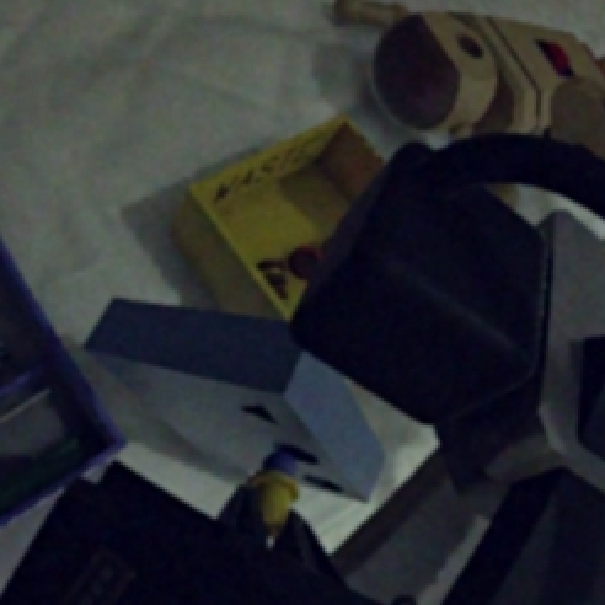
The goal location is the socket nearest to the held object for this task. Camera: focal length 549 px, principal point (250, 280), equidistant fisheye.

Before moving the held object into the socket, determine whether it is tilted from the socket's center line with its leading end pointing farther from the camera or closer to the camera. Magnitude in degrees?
25° farther
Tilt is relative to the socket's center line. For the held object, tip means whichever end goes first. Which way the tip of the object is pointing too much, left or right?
It points too much to the left.
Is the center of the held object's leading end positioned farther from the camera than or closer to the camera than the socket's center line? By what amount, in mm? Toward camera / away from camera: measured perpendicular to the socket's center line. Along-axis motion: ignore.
Unclear from this view: probably between 15.0 mm closer and 2.0 mm farther. I'd look again from closer, or from another side.
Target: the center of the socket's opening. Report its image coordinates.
(295, 453)
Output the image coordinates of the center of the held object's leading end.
(281, 459)
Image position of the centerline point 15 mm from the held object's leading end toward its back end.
(272, 490)
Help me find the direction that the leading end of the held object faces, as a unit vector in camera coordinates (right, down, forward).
[0.24, -0.52, 0.82]
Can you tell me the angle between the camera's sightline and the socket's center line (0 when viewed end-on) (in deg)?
76
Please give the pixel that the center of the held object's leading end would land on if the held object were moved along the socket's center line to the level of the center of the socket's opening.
(287, 445)
